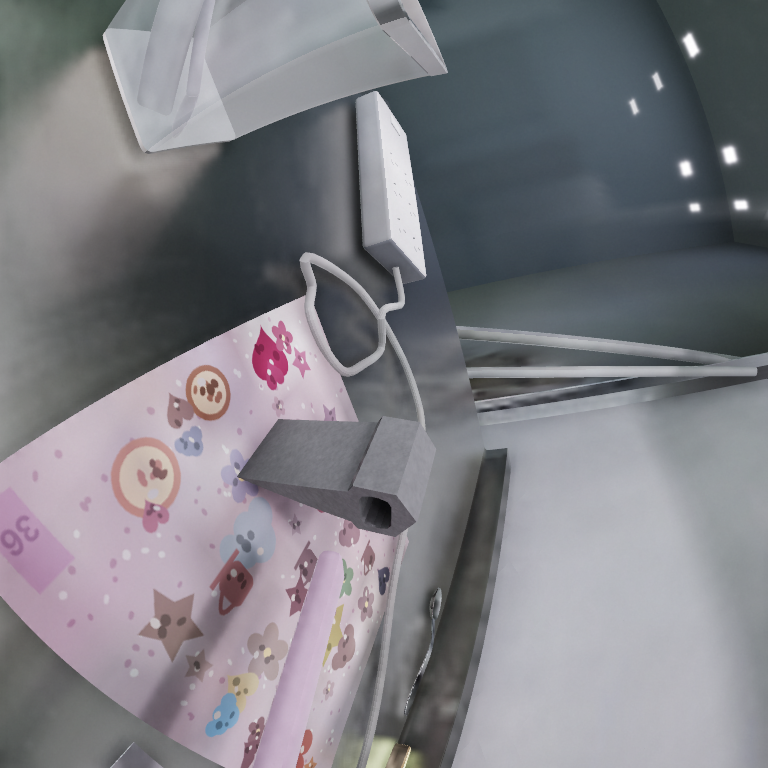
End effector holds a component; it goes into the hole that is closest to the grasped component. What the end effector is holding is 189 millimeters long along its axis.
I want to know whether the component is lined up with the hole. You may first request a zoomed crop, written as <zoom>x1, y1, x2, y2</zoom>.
<zoom>200, 410, 480, 690</zoom>
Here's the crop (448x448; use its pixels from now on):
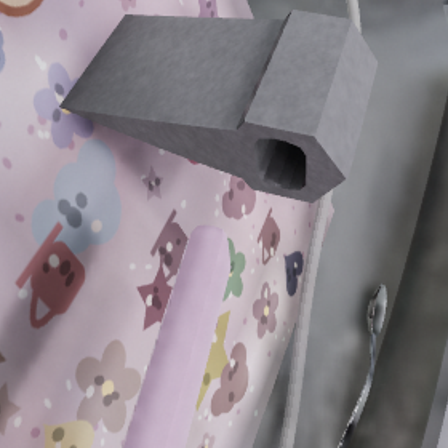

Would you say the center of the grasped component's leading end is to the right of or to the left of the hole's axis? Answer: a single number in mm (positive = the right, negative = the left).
-7.4

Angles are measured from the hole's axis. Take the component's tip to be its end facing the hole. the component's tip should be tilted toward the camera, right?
yes

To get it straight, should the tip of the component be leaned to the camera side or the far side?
Lean it 9.3° to the camera side.

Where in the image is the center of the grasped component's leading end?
(213, 241)

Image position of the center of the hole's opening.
(280, 165)

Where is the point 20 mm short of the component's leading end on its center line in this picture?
(189, 322)

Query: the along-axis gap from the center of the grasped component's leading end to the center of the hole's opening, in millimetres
23.7 mm

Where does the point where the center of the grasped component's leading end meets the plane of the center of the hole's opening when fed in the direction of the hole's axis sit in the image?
(249, 154)

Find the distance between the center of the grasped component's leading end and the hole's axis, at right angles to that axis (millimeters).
7.4 mm
